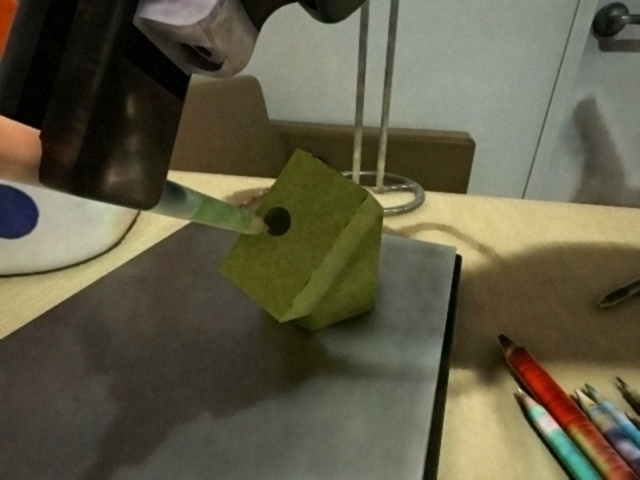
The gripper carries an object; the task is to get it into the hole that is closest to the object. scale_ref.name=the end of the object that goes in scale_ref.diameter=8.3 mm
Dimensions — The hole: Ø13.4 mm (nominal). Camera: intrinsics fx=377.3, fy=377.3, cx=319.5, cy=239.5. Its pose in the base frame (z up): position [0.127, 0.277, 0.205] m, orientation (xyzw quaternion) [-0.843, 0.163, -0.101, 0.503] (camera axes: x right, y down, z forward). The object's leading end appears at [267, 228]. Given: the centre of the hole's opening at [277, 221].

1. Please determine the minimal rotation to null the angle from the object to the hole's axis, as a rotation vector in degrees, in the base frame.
[-2, -3, -6]
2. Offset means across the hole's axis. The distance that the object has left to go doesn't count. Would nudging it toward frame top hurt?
No
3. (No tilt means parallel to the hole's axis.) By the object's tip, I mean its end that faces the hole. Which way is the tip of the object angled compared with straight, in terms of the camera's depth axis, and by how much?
Away from the camera, 7°
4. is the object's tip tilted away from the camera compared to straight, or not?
yes
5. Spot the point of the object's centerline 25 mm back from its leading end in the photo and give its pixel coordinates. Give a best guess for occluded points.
[245, 221]
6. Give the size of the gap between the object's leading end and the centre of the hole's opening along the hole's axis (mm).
9
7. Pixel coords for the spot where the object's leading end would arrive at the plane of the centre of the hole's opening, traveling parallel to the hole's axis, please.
[275, 230]
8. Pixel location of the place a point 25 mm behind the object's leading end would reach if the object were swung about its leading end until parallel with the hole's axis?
[237, 220]
